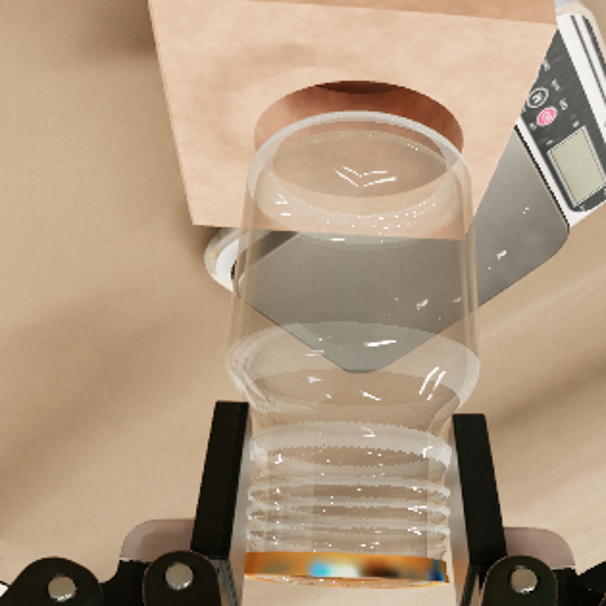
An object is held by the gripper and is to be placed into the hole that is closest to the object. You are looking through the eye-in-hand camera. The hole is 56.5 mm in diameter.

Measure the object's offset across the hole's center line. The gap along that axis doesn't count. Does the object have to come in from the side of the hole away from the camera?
No
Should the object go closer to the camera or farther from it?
Farther
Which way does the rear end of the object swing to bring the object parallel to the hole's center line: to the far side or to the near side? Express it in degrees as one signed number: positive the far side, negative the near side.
3
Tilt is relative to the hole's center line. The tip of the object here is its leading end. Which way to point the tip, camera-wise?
Toward the camera.
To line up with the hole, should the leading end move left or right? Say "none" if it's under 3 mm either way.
none
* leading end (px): (360, 170)
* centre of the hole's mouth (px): (358, 145)
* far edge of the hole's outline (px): (357, 197)
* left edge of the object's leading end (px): (259, 166)
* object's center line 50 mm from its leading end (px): (352, 358)
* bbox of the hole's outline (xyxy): [253, 80, 463, 197]
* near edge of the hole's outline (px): (359, 80)
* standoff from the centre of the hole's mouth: 1.2 cm
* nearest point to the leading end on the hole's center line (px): (357, 184)
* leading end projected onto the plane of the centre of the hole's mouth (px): (360, 130)
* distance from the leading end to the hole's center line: 0.7 cm
